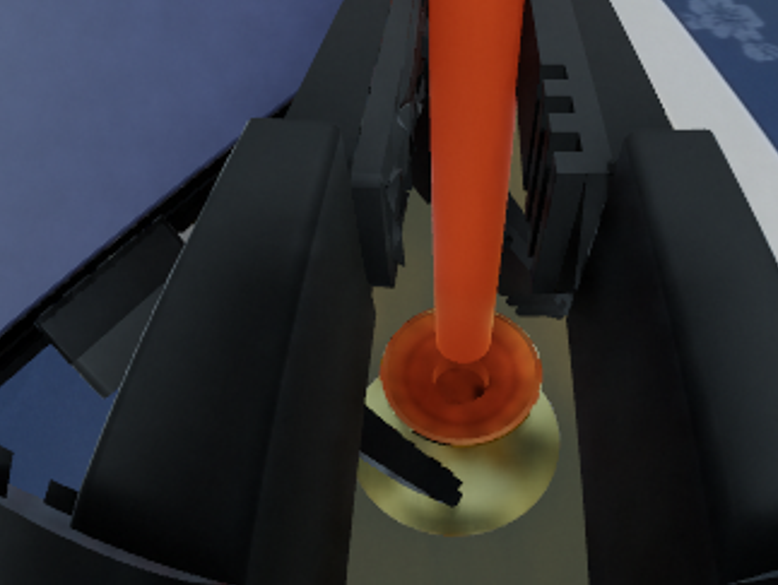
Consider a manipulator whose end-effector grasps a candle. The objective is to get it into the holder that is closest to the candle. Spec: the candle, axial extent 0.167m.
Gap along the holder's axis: 3.7 mm
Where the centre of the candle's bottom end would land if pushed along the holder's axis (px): (462, 347)
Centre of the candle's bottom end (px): (463, 341)
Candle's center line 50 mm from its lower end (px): (469, 192)
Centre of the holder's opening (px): (461, 371)
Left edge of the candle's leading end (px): (436, 339)
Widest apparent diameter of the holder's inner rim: 143 px
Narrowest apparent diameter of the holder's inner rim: 125 px
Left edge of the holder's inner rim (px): (390, 363)
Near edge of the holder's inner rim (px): (455, 436)
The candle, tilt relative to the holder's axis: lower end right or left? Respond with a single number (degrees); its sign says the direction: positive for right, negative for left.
1
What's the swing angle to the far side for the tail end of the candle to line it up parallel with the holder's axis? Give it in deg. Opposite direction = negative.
-3
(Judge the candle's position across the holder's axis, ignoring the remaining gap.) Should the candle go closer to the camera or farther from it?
Closer
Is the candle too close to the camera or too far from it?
Too far
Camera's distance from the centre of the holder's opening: 12.8 cm
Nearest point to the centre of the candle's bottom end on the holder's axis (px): (462, 365)
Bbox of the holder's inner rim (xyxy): [390, 311, 532, 436]
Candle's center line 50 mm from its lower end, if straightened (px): (475, 208)
